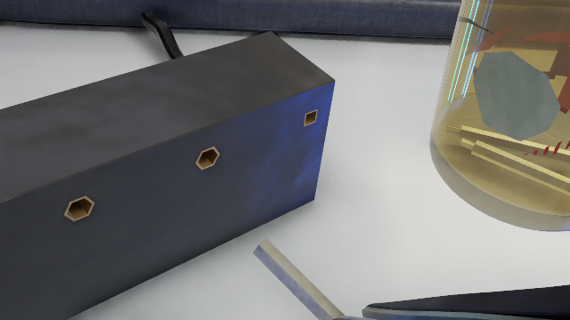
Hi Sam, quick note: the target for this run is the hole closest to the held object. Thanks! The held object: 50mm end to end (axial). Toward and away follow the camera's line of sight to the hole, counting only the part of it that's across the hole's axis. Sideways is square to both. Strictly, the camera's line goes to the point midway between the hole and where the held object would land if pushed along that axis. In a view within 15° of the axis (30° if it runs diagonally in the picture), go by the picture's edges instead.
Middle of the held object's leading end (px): [260, 247]
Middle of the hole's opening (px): [207, 158]
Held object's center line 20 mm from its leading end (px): [320, 306]
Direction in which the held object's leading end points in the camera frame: [-0.69, -0.63, 0.36]
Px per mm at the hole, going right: 3.8
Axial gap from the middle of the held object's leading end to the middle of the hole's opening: 30.7 mm
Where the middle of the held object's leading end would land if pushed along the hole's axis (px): [193, 172]
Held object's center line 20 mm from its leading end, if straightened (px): [313, 305]

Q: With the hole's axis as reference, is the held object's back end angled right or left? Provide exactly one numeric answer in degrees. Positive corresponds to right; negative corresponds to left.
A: 2.7

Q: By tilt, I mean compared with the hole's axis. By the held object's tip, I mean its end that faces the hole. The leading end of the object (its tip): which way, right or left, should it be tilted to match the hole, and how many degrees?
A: Right, 2.7°

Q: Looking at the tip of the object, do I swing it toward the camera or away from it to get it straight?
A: Away

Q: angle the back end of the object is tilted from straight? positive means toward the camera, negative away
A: -13.1°

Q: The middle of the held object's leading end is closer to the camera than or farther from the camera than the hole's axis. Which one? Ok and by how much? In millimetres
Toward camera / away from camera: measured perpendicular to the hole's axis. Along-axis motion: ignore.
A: Farther, 0.5 mm
